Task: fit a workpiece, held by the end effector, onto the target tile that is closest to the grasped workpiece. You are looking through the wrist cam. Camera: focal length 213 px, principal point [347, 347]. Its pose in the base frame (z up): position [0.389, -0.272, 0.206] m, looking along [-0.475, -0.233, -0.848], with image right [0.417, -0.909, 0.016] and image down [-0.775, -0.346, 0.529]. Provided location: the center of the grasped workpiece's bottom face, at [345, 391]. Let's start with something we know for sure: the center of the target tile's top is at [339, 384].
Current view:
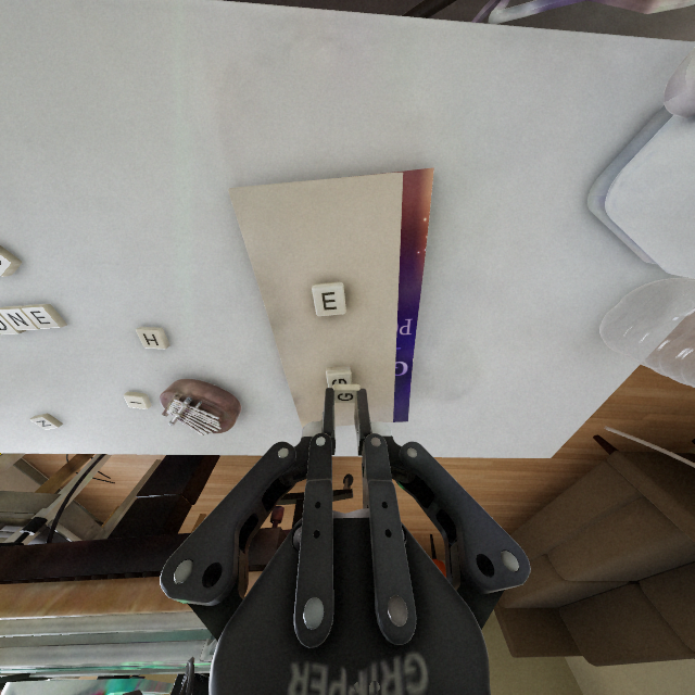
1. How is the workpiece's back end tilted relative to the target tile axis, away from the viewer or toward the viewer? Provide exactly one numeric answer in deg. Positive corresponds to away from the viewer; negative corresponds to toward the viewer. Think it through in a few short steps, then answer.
If it were straight, the workpiece would be seen about 44° from end-on
It's seen about 58° from end-on
Its back end leans 58 - 44 = 14° away from the viewer, so its leading end points toward the viewer
So: 14
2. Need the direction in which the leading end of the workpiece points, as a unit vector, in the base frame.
[0.23, 0.11, -0.97]
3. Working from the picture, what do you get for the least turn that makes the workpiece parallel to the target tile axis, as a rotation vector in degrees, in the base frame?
[-7, 13, 0]
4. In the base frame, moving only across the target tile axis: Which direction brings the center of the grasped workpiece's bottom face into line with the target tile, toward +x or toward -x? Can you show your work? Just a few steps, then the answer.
Move to the right ≈ -4.7 mm, along [0.40, -0.91, 0.00]
Move away from the viewer ≈ 2.1 mm, along [-0.91, -0.40, 0.00]
x: -4.7 × 0.4 + 2.1 × -0.91 = -3.8 mm
So: -x
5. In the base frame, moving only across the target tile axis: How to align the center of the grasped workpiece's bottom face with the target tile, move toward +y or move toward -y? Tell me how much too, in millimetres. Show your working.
Move to the right ≈ -4.7 mm, along [0.40, -0.91, 0.00]
Move away from the viewer ≈ 2.1 mm, along [-0.91, -0.40, 0.00]
y: -4.7 × -0.91 + 2.1 × -0.4 = 3.4 mm
So: 3.4 mm +y
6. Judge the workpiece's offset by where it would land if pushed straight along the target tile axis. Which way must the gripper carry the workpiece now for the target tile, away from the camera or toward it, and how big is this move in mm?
Away from the camera, 2.1 mm.
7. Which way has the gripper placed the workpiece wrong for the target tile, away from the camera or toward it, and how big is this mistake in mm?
Toward the camera, 2.1 mm.
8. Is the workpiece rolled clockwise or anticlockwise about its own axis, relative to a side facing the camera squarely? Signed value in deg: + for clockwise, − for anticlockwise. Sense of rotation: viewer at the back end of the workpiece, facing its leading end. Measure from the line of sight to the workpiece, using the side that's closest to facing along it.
4
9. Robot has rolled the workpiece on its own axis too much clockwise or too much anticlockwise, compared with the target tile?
clockwise
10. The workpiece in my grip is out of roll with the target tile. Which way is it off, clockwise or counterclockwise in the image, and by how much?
Clockwise, by 8°.
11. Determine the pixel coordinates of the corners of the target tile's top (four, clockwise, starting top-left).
[325, 375], [351, 373], [352, 392], [329, 394]
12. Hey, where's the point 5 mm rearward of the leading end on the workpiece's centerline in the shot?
[346, 397]
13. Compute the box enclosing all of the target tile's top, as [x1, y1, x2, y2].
[325, 373, 352, 394]
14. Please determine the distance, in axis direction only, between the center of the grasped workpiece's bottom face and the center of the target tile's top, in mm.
9.8
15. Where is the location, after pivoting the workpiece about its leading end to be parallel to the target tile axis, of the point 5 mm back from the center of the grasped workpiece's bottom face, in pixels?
[345, 396]
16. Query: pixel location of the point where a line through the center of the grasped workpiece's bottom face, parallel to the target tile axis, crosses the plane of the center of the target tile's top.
[345, 382]
